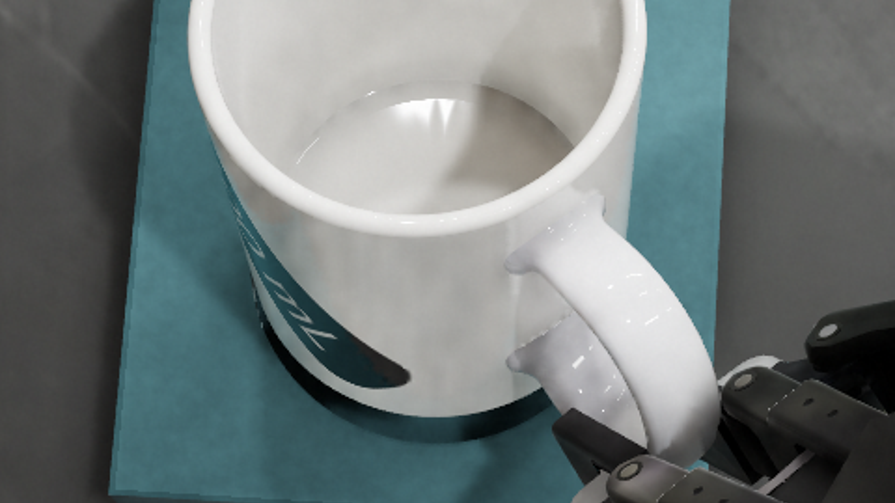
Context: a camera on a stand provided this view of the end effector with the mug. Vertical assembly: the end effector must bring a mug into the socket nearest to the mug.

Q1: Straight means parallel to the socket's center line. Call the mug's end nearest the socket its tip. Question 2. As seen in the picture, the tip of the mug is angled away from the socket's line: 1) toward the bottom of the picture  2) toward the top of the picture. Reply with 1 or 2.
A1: 1
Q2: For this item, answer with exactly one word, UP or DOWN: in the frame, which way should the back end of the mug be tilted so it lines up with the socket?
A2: DOWN
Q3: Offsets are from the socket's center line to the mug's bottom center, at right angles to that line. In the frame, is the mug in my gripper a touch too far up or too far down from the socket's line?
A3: up
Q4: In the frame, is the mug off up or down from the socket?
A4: up
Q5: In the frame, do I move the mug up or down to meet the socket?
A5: down
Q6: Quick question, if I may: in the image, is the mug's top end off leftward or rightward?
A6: It is off 2° leftward.
